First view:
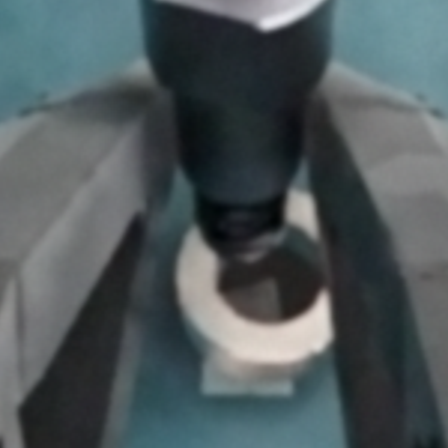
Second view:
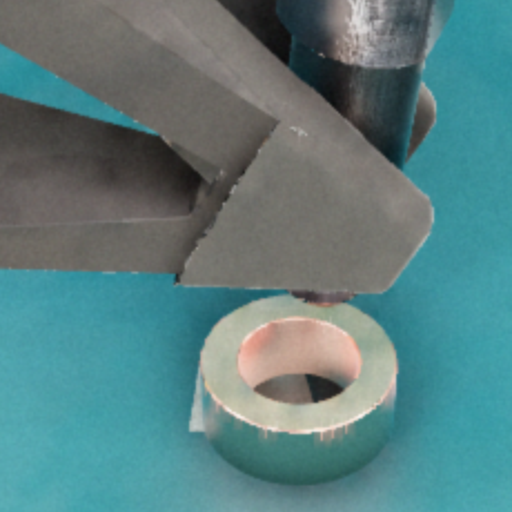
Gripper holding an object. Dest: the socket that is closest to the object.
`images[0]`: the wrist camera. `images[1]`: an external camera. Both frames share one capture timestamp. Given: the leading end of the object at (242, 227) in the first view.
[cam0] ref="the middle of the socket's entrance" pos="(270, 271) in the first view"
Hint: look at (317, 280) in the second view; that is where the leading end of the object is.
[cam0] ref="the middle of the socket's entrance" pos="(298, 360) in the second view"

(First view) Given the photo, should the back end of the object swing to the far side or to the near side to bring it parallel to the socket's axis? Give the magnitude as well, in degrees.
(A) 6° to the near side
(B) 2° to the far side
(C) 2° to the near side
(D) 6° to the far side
A
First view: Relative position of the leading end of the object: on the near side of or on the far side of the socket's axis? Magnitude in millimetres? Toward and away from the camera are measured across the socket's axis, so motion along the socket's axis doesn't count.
Far side, 2.1 mm
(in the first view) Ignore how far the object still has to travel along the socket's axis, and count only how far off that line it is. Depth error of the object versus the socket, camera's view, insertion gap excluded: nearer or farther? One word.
farther
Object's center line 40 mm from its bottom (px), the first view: (240, 41)
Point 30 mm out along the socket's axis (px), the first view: (273, 177)
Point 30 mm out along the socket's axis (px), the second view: (300, 175)
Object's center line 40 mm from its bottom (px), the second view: (361, 13)
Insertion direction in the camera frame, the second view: [-0.08, 0.67, 0.74]
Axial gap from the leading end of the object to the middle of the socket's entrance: 10.4 mm
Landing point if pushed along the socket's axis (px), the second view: (316, 340)
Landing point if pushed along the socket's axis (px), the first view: (242, 257)
